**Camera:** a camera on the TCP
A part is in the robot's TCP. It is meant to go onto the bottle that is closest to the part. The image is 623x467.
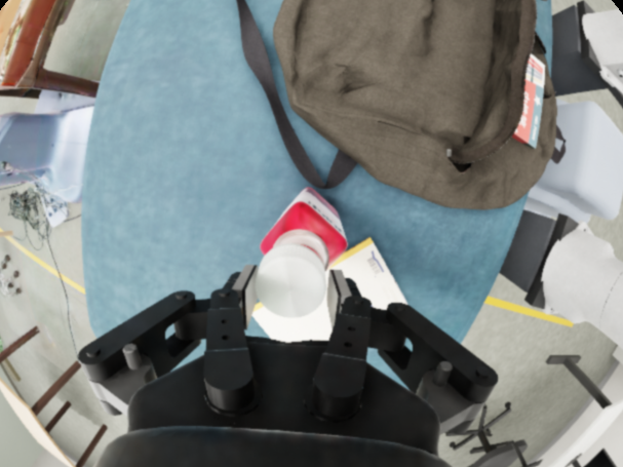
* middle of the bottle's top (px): [297, 268]
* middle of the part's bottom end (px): [292, 274]
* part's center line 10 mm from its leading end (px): [291, 282]
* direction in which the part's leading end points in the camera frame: [-0.02, -0.36, 0.93]
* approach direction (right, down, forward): [0.04, -0.29, 0.96]
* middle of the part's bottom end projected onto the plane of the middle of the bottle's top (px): [292, 271]
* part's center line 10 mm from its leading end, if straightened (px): [290, 281]
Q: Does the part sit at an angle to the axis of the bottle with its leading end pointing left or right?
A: left
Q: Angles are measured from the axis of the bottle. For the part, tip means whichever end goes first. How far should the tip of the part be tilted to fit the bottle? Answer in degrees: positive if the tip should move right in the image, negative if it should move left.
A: +4°
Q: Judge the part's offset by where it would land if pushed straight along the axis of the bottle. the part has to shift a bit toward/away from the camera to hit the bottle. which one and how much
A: toward, 2.4 mm
